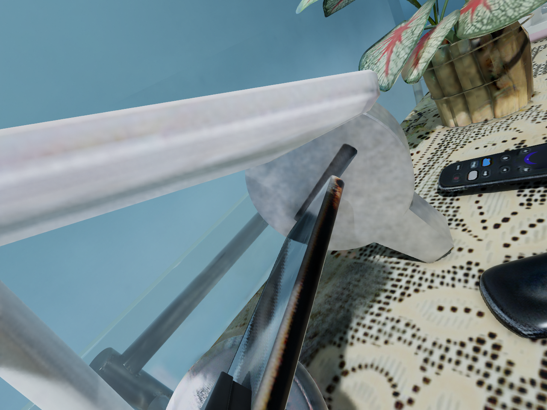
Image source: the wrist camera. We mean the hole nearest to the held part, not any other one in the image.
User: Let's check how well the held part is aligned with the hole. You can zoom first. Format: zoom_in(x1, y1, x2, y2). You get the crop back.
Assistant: zoom_in(150, 90, 470, 410)
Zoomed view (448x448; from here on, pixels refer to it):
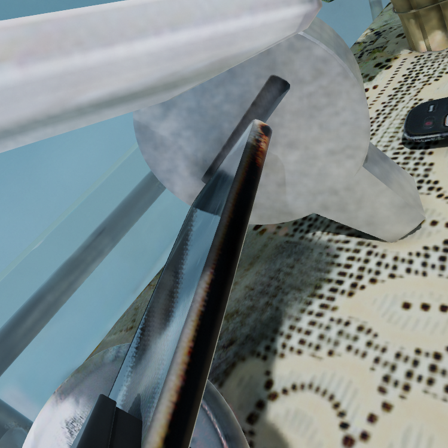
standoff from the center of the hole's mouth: 14 mm
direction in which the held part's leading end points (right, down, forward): [0.33, -0.61, 0.72]
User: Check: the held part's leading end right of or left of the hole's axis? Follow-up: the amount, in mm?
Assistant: left, 2 mm
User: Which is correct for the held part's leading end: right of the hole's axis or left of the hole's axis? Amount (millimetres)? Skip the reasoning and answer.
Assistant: left, 2 mm
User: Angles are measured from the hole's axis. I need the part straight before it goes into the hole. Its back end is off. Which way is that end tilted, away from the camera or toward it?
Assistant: Away from the camera.
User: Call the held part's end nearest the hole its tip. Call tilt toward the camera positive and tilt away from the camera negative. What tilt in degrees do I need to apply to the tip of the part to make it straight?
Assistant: -4°
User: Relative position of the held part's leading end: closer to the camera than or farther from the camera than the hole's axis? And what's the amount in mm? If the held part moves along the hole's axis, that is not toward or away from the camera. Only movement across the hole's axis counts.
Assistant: farther, 11 mm
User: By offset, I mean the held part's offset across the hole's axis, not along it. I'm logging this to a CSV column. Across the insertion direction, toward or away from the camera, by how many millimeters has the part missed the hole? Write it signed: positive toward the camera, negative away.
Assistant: -11
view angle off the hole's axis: 32°
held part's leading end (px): [228, 167]
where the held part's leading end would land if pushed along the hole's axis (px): [233, 153]
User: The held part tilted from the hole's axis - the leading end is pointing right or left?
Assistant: right
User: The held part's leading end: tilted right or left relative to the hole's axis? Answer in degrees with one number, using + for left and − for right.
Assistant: -2
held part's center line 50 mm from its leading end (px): [202, 236]
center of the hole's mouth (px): [241, 138]
